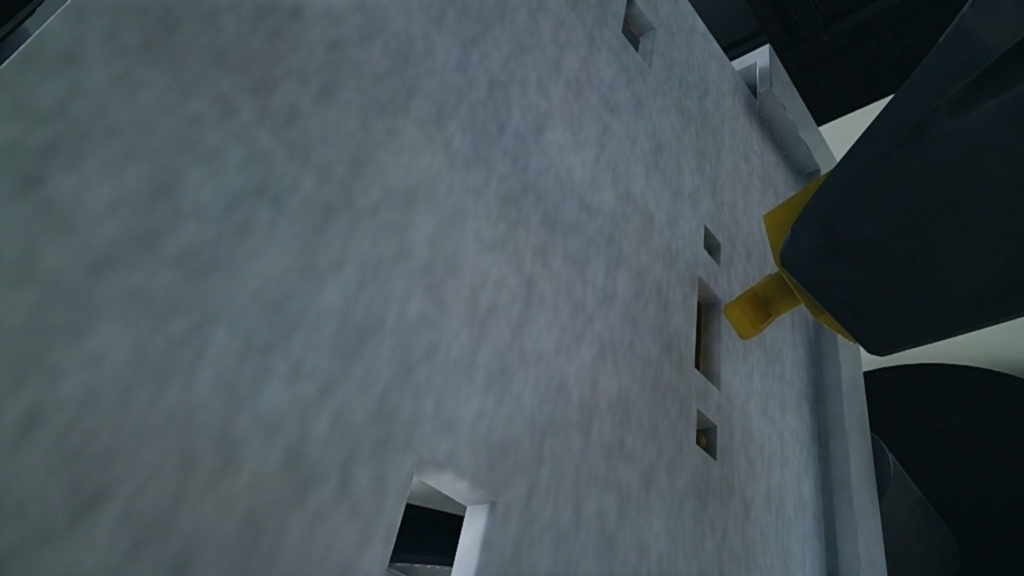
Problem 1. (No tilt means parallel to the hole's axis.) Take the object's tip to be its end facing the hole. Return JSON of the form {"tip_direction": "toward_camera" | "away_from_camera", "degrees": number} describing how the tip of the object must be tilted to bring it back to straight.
{"tip_direction": "toward_camera", "degrees": 5}

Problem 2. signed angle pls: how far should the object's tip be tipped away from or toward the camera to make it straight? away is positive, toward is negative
-5°

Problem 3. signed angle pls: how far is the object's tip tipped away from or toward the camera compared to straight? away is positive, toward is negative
+5°

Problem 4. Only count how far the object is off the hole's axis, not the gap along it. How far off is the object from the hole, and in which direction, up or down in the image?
1.6 mm up

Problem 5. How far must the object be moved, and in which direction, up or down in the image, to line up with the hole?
1.6 mm down

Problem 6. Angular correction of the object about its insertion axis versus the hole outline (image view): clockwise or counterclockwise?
counterclockwise

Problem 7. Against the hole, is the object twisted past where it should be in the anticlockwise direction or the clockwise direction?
clockwise

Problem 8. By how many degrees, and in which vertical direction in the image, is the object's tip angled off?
13° down

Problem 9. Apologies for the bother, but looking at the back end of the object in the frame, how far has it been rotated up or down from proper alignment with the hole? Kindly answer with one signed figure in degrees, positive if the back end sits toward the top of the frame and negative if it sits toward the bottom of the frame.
+13°

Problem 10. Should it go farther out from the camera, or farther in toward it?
Farther out from the camera, 9.5 mm.

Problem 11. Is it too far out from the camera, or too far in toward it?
Too far in toward the camera, 9.5 mm.
